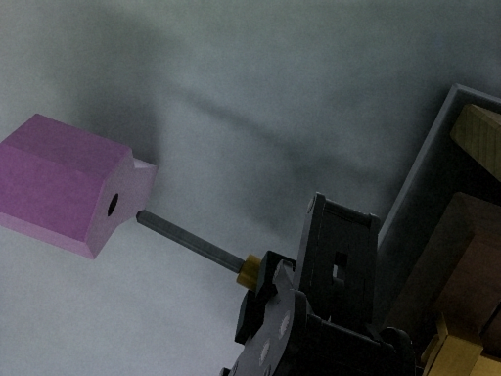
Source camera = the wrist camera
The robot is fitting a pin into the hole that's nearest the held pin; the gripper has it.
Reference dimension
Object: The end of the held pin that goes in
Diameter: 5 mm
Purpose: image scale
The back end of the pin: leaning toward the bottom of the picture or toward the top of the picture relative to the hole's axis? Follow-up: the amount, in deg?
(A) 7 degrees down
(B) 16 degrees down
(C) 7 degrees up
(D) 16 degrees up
A

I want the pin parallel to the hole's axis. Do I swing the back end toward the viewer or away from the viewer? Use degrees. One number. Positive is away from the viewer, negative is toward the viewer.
2

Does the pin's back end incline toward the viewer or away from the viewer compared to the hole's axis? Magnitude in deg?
Toward, 2 degrees
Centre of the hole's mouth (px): (113, 204)
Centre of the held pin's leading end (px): (137, 213)
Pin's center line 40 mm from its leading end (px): (244, 269)
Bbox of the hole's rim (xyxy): [108, 194, 117, 214]
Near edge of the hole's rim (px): (110, 203)
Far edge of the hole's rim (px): (115, 205)
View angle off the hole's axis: 76 degrees
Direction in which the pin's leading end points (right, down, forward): [-0.89, -0.45, 0.06]
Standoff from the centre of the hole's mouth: 8.3 mm
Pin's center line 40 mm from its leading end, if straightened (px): (250, 255)
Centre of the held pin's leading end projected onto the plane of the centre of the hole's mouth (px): (114, 205)
